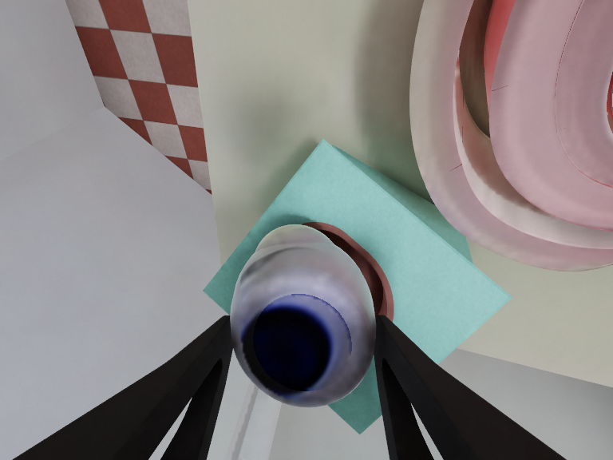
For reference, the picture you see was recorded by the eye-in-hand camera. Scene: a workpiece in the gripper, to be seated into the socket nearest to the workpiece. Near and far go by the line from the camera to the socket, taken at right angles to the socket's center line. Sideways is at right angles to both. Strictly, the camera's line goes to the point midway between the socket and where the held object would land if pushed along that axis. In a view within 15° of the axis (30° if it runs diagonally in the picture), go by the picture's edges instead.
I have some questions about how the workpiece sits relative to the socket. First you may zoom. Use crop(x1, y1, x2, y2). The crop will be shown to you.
crop(200, 180, 450, 430)
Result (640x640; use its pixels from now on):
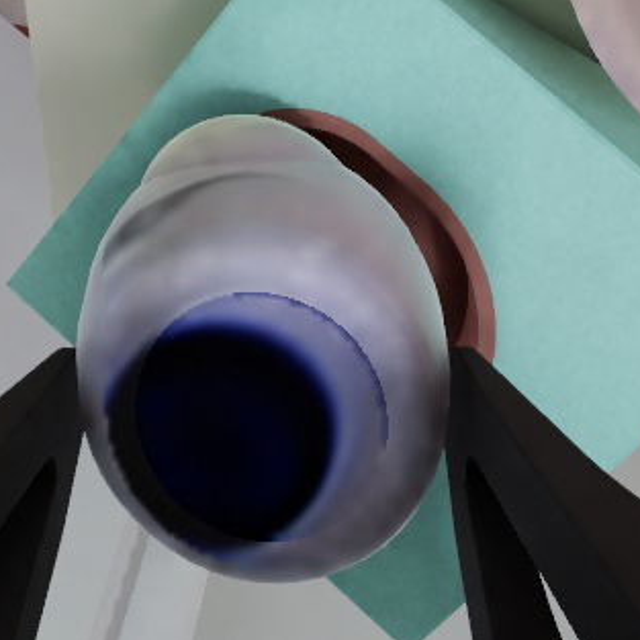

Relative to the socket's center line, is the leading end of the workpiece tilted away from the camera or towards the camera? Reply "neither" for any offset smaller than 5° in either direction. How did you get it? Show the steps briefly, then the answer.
If it were straight, the workpiece would be seen about 22° from end-on
It's seen about 19° from end-on
Its back end leans 22 - 19 = 3° towards the camera, so its leading end points away from the camera
Final answer: neither

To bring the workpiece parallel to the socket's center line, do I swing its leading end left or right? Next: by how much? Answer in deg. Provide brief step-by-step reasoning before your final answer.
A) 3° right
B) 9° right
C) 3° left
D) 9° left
Leading end at (267, 299)
30 mm back along its center line: (264, 371)
If it were straight, that would be at (228, 371)
The difference has a component of 33.3 px right
At about 7.11 px/mm, that's 33.3 / 7.11 = 4.7 mm
Its back end leans asin(4.7 / 30) = 9° that way, so its leading end points left
Final answer: B

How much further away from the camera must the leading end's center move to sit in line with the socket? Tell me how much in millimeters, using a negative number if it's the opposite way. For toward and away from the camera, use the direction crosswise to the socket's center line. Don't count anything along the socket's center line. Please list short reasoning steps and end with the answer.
Leading end at (267, 299), socket at (319, 299)
Gap along the axis ≈ 14.7 mm
Pushed straight in, it lands at (281, 274)
Its miss has a component of 7.1 px towards the camera
Scale that way ≈ 4.73 px/mm
Offset = 7.1 / 4.73 = 1.5 mm
Final answer: 1.5

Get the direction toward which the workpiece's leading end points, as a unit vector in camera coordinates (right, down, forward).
[0.01, -0.11, 0.99]
